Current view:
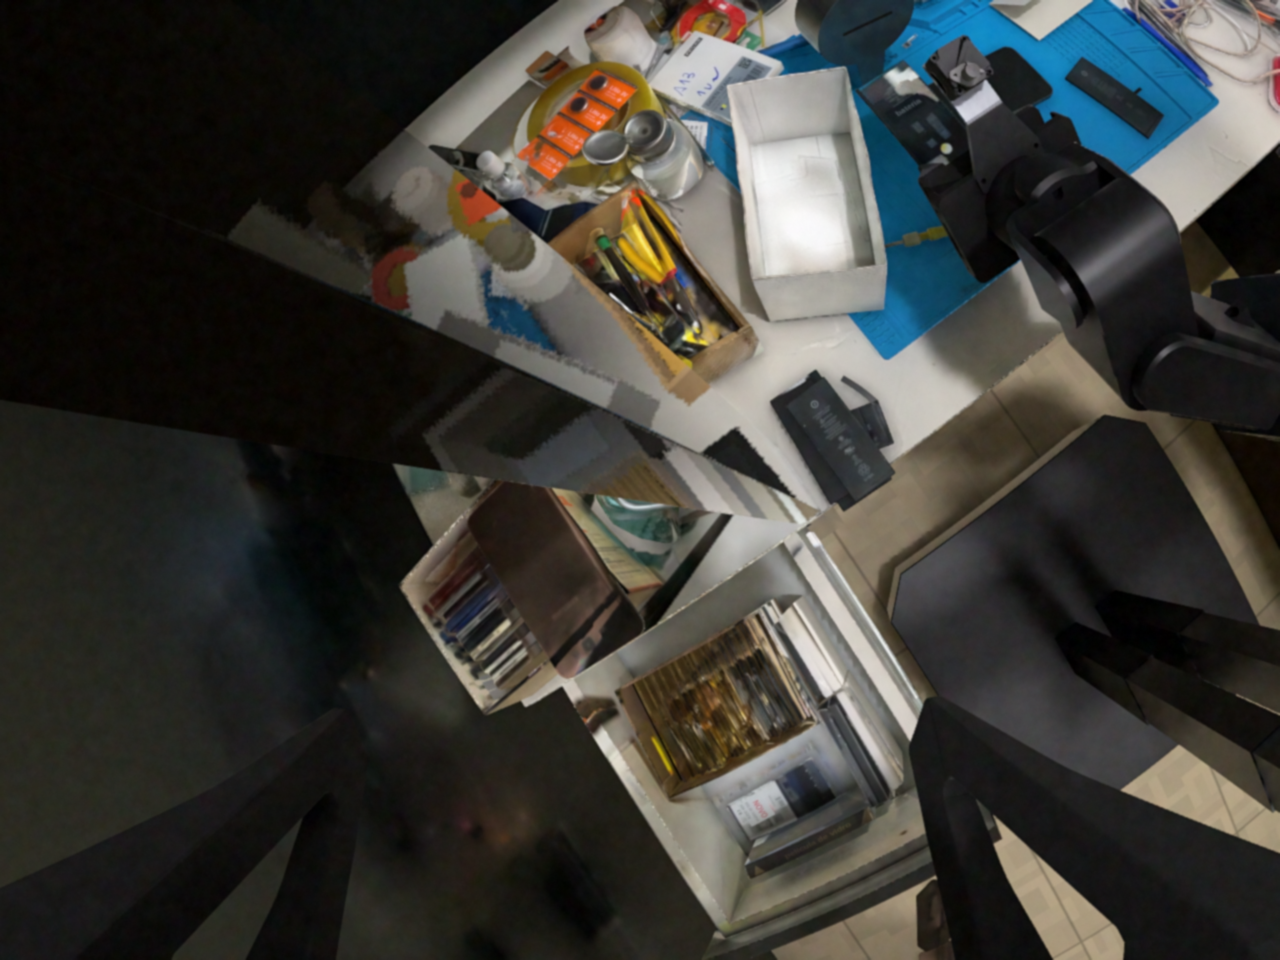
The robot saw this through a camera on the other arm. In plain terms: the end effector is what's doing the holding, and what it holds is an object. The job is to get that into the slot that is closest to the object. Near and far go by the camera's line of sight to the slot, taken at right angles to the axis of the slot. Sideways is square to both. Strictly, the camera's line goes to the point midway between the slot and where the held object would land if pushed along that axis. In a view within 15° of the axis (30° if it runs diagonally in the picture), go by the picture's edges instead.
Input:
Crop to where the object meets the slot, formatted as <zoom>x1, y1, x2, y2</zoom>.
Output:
<zoom>770, 0, 1050, 280</zoom>
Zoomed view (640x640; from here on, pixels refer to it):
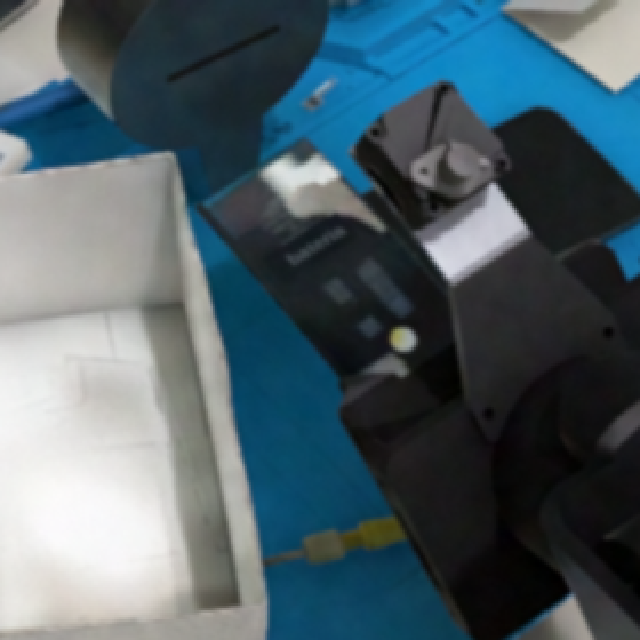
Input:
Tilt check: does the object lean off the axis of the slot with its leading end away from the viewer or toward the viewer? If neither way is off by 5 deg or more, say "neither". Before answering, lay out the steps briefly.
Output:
If it were straight, the object would be seen about 58° from end-on
It's seen about 59° from end-on
Its rear end leans 59 - 58 = 1° away from the viewer, so its leading end points toward the viewer
Answer: neither
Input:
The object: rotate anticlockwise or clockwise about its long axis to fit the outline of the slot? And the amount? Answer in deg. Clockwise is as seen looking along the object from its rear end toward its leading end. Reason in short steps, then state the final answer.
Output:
Across its leading end, its midline runs from x=195, y=205 to x=303, y=138
Matched to the slot, that would run from x=194, y=200 to x=304, y=144
So it's rolled about 8° anticlockwise
Answer: Clockwise, 8 deg
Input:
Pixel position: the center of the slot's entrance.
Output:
x=223, y=53
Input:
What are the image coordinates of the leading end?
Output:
x=249, y=171
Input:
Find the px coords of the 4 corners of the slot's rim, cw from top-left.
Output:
x=166, y=76, x=279, y=24, x=279, y=31, x=167, y=84
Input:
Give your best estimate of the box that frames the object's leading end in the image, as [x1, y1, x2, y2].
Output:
[194, 136, 304, 207]
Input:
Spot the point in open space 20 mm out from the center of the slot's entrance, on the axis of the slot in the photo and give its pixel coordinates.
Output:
x=258, y=87
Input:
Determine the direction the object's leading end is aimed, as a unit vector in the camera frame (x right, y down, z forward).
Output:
[-0.43, -0.87, 0.22]
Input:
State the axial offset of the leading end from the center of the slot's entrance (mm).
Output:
45.9 mm
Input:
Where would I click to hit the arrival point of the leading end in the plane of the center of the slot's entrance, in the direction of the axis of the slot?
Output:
x=172, y=89
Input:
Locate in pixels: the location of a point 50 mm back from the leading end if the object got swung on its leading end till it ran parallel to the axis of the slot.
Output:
x=339, y=272
